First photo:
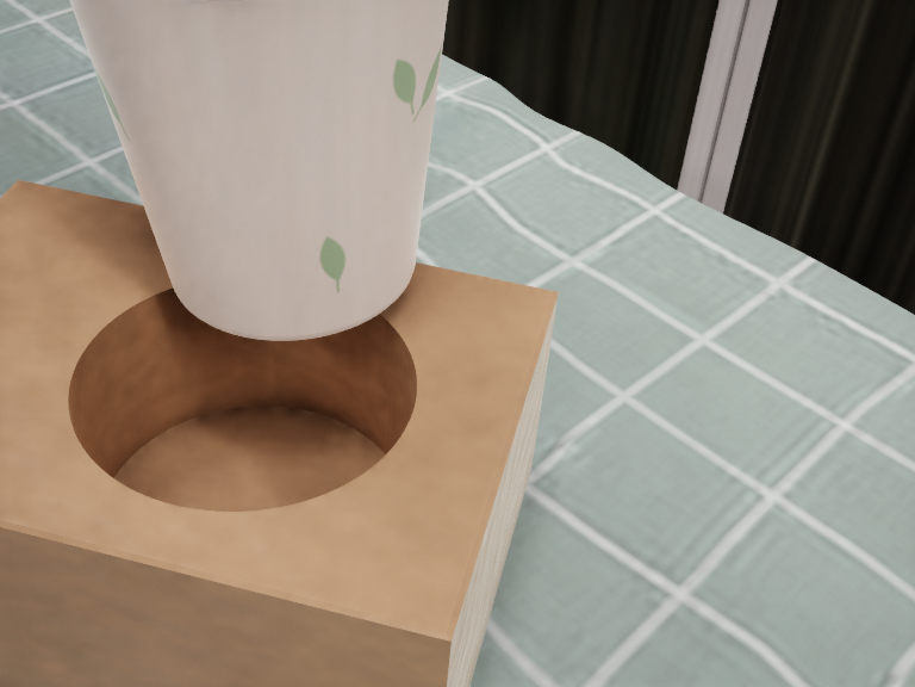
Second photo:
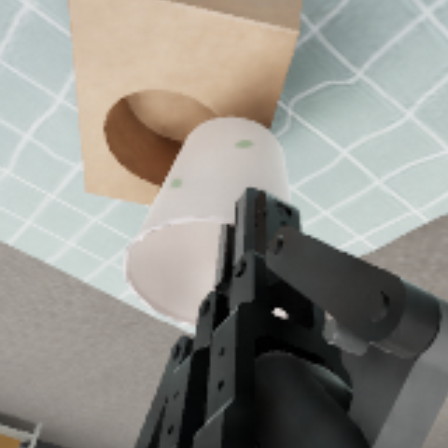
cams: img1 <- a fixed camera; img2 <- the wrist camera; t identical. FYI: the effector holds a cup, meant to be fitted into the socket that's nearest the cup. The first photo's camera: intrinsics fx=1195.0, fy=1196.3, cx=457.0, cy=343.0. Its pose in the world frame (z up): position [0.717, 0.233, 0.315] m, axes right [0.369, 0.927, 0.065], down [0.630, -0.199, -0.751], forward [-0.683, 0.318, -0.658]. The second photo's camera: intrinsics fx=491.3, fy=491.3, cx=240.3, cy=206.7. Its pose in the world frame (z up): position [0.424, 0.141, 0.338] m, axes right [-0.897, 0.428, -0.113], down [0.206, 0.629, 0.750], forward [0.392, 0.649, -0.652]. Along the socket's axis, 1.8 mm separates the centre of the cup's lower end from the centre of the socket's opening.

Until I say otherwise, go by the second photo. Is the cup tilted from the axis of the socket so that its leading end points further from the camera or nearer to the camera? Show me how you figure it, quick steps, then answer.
Leading end at (233, 157)
50 mm back along its center line: (222, 230)
If it were straight, that would be at (219, 234)
The difference has a component of 5.0 px nearer to the camera
At about 1.4 px/mm, that's 5.0 / 1.4 = 3.6 mm
Its tail end leans asin(3.6 / 50) = 4° that way, so its leading end points further from the camera
So: Further
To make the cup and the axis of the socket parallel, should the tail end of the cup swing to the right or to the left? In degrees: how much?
0°
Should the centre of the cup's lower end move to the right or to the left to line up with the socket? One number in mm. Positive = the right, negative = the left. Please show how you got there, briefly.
Leading end at (233, 157), socket at (168, 144)
Gap along the axis ≈ 1.8 mm
Pushed straight in, it lands at (234, 154)
Its miss has a component of 66.2 px to the right
Scale that way ≈ 1.98 px/mm
Offset = 66.2 / 1.98 = 33.4 mm
So: -33.4
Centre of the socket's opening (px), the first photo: (246, 380)
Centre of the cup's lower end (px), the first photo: (295, 269)
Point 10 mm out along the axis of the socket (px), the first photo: (243, 341)
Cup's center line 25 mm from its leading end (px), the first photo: (284, 168)
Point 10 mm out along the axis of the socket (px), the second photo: (164, 157)
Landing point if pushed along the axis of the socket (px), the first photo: (295, 276)
